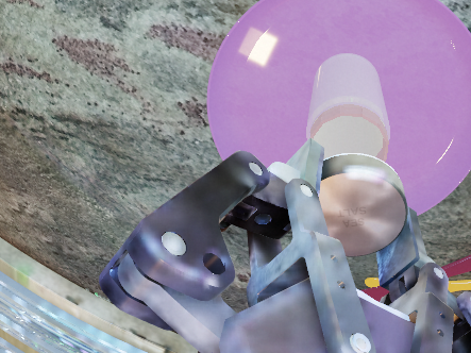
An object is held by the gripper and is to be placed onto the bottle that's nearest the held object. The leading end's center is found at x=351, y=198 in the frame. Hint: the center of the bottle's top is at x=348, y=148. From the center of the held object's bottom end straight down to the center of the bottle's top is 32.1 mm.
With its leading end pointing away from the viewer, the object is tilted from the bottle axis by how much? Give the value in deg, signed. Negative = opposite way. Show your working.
Leading end at x=351, y=198
10 mm back along its center line: x=352, y=211
If it were straight, that would be at x=351, y=212
The difference has a component of 0.5 px toward the viewer
At about 1.93 px/mm, that's 0.5 / 1.93 = 0.3 mm
Its back end leans asin(0.3 / 10) = 2° that way, so its leading end points away from the viewer
Final answer: 2
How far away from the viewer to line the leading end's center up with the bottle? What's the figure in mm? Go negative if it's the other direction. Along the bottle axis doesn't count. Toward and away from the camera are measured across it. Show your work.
Leading end at x=351, y=198, bottle at x=348, y=148
Gap along the axis ≈ 32.1 mm
Pushed straight on, it lands at x=349, y=160
Its miss has a component of 11.2 px away from the viewer
Scale that way ≈ 1.78 px/mm
Offset = 11.2 / 1.78 = 6.3 mm
Final answer: -6.3
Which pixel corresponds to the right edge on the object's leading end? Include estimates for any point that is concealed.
x=403, y=195
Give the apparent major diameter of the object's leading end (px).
105
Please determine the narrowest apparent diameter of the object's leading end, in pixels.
85
